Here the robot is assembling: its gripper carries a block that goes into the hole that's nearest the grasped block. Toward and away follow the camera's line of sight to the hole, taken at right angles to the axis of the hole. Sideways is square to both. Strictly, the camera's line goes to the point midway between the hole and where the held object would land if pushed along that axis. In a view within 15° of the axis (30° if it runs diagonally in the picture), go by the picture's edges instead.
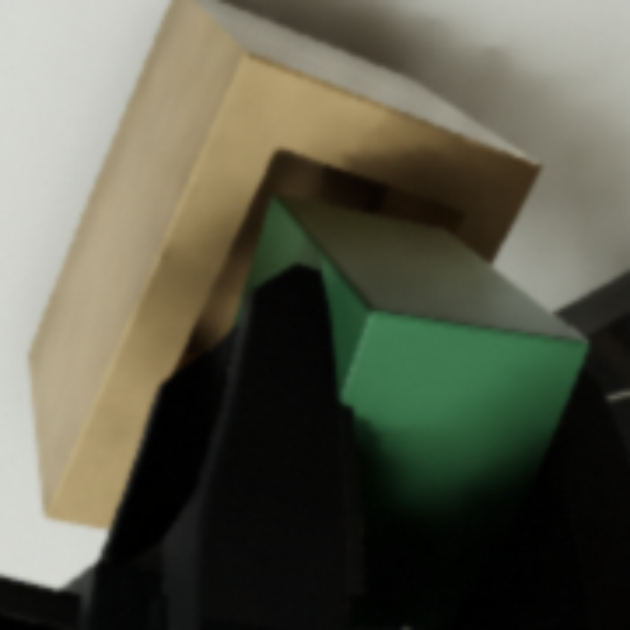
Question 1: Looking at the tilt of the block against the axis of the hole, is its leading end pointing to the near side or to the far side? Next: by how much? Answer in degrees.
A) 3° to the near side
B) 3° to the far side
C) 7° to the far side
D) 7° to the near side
C
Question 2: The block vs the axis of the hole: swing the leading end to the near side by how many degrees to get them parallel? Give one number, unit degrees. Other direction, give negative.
+7
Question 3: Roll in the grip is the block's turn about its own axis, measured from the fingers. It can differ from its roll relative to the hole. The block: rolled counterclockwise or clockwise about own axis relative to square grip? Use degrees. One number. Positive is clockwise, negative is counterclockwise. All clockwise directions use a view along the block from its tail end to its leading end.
-7
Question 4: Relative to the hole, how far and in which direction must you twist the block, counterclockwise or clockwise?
Twist it 6° clockwise.
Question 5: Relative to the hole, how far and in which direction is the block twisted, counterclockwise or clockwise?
It's twisted 6° counterclockwise.
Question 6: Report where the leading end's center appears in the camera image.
x=320, y=340
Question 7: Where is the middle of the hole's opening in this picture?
x=310, y=318
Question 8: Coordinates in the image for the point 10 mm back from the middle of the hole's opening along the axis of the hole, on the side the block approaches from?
x=334, y=356
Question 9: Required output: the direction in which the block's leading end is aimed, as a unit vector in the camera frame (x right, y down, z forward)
[-0.24, -0.17, 0.96]
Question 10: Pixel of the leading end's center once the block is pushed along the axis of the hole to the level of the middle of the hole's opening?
x=309, y=322
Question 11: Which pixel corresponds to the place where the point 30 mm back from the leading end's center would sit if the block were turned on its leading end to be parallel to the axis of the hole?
x=407, y=478
